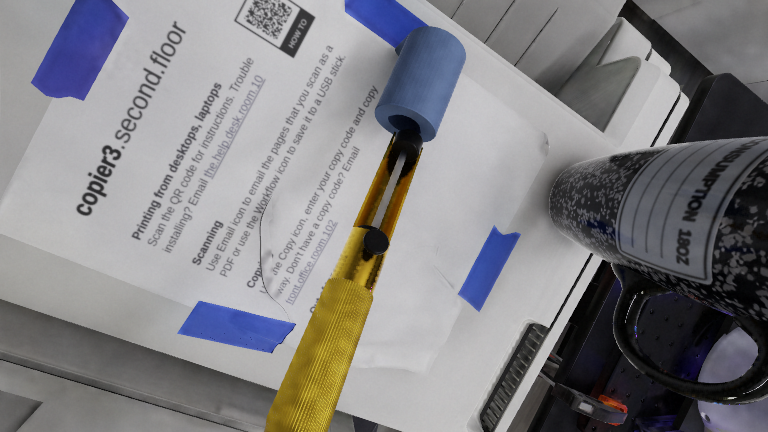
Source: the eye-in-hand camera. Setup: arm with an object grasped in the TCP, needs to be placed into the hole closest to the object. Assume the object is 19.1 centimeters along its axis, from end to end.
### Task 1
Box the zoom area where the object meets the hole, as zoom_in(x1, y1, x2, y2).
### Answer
zoom_in(320, 80, 500, 260)
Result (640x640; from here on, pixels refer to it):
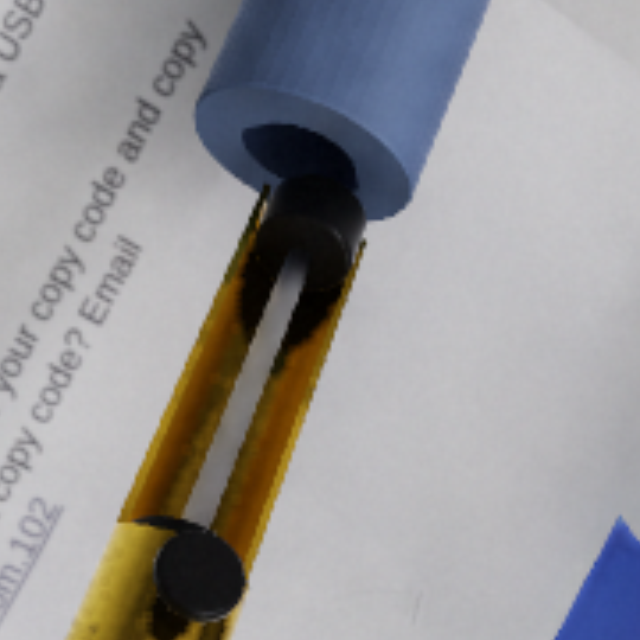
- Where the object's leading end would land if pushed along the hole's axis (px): (327, 185)

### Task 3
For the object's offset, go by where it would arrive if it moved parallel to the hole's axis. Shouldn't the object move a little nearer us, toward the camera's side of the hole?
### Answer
Yes

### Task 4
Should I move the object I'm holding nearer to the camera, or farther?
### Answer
I should move it nearer.
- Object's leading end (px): (316, 211)
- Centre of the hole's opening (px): (301, 159)
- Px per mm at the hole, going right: 6.6
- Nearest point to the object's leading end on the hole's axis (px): (289, 186)
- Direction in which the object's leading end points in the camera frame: [0.29, -0.76, 0.58]
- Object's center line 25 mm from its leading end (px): (272, 323)
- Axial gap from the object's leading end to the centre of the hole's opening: 4.9 mm

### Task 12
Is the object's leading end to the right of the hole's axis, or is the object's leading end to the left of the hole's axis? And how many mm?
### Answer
Right, 5.3 mm
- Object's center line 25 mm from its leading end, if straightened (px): (258, 353)

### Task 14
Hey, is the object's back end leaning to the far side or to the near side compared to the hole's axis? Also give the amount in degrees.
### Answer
Near side, 23°
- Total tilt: 23°
